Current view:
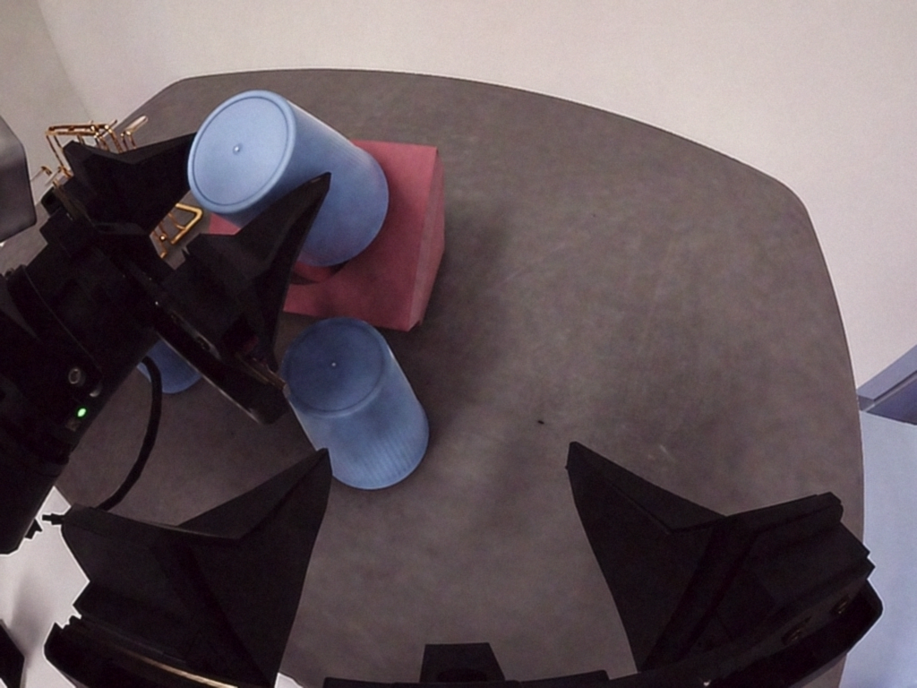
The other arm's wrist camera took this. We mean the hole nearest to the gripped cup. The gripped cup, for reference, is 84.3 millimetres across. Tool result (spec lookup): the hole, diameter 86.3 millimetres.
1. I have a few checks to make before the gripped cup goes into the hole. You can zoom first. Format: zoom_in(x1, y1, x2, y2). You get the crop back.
zoom_in(220, 110, 530, 420)
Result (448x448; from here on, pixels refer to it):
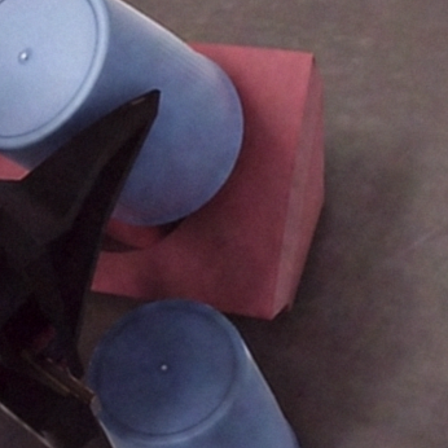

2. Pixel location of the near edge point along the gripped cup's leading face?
(238, 156)

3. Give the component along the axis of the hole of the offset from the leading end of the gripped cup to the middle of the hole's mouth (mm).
6.5 mm

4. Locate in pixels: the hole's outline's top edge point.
(147, 76)

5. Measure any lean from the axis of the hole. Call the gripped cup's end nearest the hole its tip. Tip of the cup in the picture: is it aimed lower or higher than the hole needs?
lower

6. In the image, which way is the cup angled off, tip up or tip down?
Tip down

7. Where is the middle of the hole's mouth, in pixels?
(119, 162)

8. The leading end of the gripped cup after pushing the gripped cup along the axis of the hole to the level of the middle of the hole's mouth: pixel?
(159, 136)

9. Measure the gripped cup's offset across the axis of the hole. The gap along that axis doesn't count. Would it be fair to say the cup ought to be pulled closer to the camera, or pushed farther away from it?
pushed

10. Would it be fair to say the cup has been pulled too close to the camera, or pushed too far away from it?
pulled

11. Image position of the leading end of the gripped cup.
(154, 134)

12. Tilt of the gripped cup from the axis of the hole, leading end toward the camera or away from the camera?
Toward

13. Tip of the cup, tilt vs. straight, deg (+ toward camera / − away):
3°

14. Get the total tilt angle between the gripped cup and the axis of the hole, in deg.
6°

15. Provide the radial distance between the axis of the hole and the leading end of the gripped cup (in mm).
23.1 mm
